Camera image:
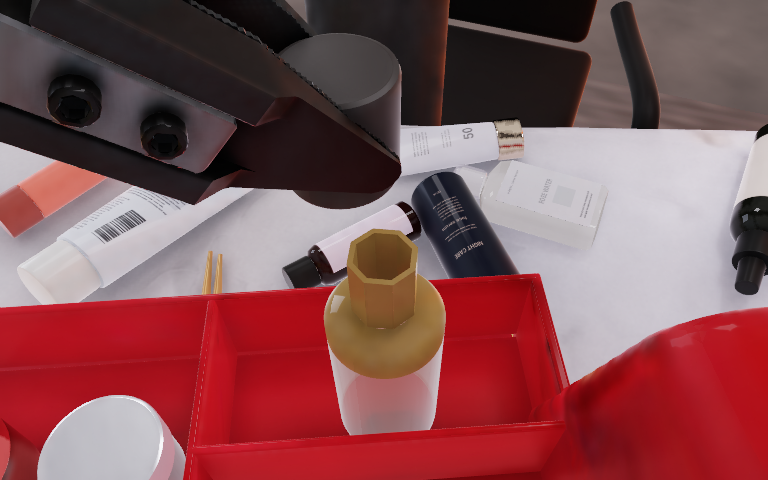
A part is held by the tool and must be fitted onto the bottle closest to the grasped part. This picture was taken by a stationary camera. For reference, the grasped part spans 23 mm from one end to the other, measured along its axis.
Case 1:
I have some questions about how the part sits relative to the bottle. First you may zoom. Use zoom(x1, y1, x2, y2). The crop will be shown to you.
zoom(170, 0, 610, 440)
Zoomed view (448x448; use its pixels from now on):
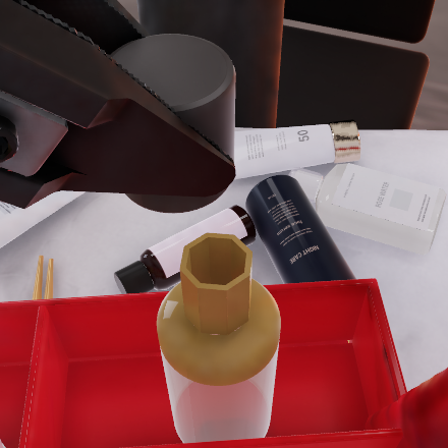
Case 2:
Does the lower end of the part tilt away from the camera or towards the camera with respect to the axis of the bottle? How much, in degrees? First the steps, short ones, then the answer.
If it were straight, the part would be seen about 45° from end-on
It's seen about 46° from end-on
Its top leans 46 - 45 = 1° away from the camera, so its lower end points towards the camera
Answer: towards, 1°
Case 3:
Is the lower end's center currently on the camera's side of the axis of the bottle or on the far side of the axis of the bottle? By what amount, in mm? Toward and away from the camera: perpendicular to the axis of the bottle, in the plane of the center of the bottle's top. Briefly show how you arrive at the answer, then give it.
Lower end at [175, 172], bottle at [215, 260]
Gap along the axis ≈ 32.7 mm
Pushed straight on, it lands at [186, 275]
Its miss has a component of 12.6 px towards the camera
Scale that way ≈ 3.48 px/mm
Offset = 12.6 / 3.48 = 3.6 mm
Answer: camera's side, 3.6 mm
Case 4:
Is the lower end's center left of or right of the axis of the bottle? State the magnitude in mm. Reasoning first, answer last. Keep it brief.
Lower end at [175, 172], bottle at [215, 260]
Gap along the axis ≈ 32.7 mm
Pushed straight on, it lands at [186, 275]
Its miss has a component of 30.8 px left
Scale that way ≈ 4.33 px/mm
Offset = 30.8 / 4.33 = 7.1 mm
Answer: left, 7.1 mm
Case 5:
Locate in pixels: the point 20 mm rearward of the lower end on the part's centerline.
[168, 84]
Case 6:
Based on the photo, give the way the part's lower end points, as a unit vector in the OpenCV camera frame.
[0.01, 0.64, 0.77]
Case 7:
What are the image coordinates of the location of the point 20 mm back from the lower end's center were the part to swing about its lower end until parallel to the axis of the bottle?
[166, 85]
